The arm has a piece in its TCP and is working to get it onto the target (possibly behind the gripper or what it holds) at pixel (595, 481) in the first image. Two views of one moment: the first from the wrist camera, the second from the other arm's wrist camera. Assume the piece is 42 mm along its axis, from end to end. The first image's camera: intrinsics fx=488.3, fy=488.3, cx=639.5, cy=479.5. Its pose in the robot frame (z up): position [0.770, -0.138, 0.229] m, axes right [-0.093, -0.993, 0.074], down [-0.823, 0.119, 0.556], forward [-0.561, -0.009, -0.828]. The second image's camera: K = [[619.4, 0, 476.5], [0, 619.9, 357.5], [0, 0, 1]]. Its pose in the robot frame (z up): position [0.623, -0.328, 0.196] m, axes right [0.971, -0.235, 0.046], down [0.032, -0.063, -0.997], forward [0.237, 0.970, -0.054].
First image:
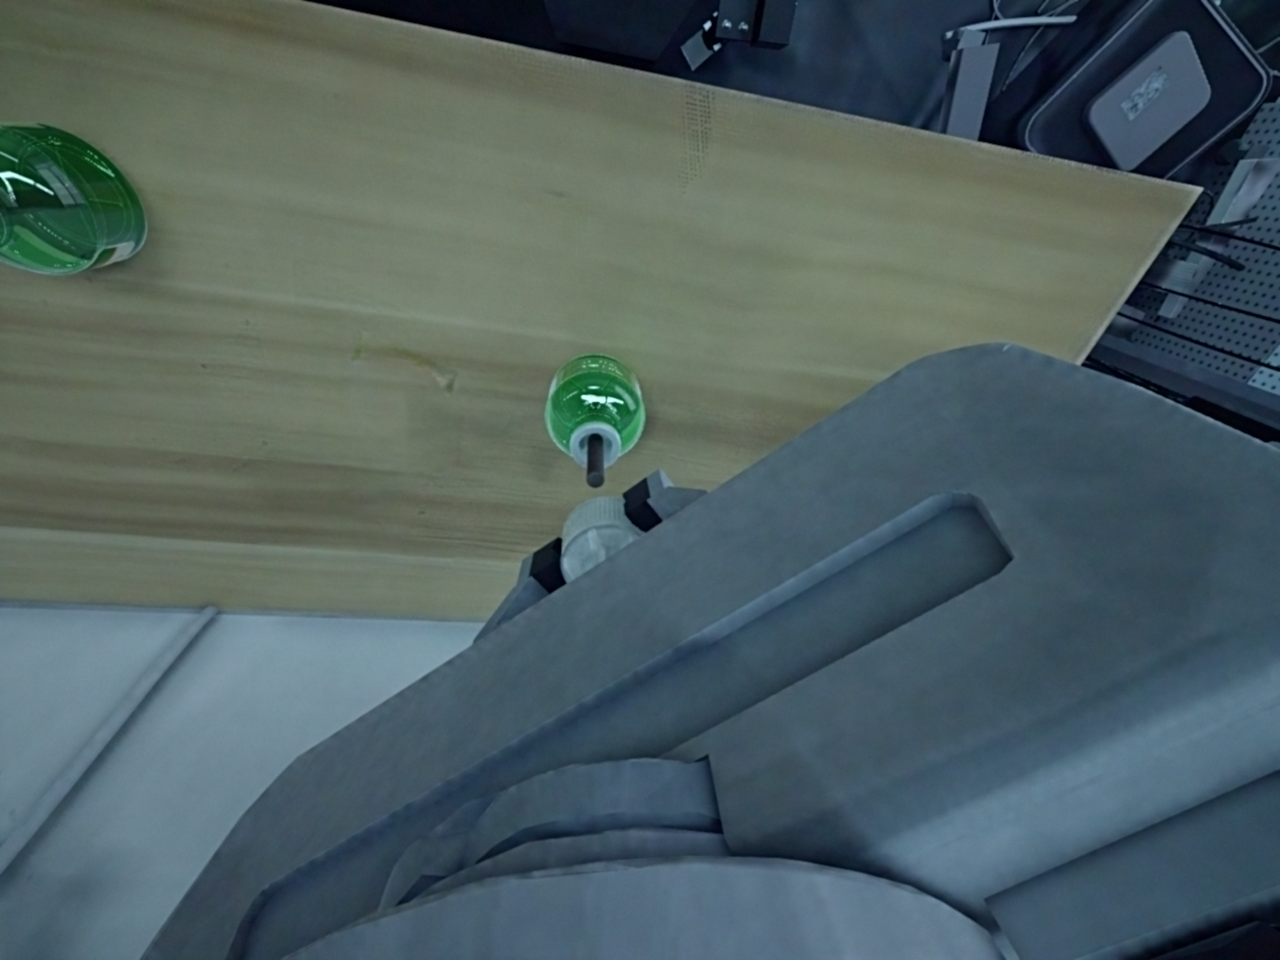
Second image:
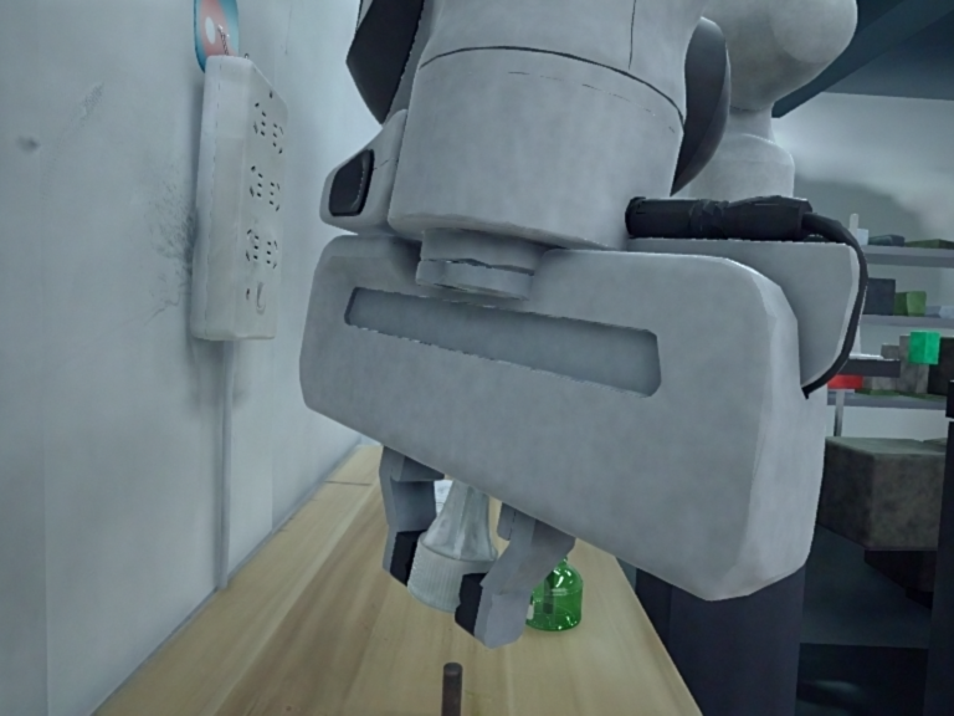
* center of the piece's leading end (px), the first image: (606, 534)
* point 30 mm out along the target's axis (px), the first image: (595, 532)
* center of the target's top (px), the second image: (453, 666)
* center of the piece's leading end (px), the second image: (448, 594)
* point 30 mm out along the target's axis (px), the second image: (457, 582)
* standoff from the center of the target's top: 27.5 mm
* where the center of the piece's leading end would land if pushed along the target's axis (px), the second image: (445, 672)
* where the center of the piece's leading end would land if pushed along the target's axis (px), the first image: (605, 487)
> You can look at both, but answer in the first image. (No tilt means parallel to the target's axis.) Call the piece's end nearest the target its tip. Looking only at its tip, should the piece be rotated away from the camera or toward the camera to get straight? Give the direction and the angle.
Toward the camera, 9.0°
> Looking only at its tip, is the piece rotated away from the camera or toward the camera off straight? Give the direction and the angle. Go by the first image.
Away from the camera, 9.0°
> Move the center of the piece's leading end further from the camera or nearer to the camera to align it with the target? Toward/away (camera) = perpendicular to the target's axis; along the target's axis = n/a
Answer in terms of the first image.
nearer
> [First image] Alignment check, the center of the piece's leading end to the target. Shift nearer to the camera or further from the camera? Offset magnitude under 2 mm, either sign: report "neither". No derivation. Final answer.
nearer
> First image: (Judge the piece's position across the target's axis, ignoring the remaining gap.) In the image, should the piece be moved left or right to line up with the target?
Left
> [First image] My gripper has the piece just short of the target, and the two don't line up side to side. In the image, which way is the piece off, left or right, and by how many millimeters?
Right, 3.7 mm
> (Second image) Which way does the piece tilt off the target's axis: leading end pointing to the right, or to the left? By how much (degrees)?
9.0° left
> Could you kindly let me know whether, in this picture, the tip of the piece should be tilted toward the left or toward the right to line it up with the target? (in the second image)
The tip should be tilted toward the right.
